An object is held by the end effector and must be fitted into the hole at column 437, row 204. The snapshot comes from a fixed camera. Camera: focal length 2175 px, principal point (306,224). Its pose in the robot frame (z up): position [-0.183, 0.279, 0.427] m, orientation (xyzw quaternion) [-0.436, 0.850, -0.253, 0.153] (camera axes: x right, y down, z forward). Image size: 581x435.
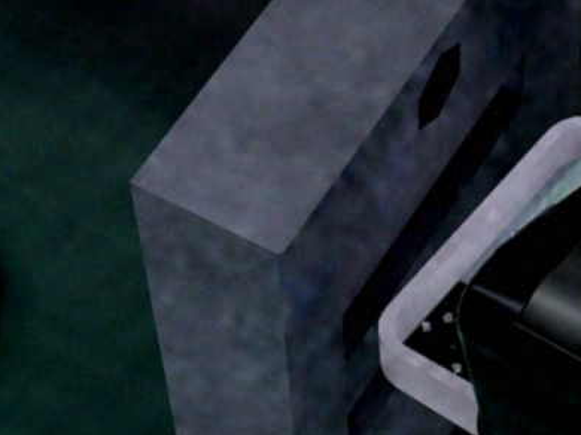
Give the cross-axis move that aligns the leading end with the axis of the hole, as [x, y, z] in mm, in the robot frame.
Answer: [3.8, -8.7, -10.9]
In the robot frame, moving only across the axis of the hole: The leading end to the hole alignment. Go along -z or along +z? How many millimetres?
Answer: 10.9 mm -z
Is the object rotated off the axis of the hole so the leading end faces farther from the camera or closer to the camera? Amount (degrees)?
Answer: 7° farther
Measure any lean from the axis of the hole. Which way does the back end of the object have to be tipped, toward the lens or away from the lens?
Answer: Away from the lens
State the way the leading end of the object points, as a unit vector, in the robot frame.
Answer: [0.96, 0.28, -0.06]
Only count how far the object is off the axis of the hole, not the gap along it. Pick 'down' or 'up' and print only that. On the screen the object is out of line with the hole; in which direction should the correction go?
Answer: up
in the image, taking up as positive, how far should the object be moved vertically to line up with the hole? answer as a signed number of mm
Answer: +2.4 mm
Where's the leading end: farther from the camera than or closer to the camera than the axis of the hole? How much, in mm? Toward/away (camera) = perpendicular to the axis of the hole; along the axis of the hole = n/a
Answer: 14.2 mm closer
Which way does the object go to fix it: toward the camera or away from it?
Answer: Away from the camera, 14.2 mm.
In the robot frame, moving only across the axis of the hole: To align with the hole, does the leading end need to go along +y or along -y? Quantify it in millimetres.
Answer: 8.7 mm -y
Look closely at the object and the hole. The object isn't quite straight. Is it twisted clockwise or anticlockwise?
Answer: clockwise
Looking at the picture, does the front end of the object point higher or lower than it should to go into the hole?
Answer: higher
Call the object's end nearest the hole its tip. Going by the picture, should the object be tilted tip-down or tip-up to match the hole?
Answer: tip-down
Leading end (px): (470,234)
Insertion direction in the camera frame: [-0.85, -0.41, 0.32]
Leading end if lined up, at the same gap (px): (493,230)
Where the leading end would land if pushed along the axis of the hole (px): (412,207)
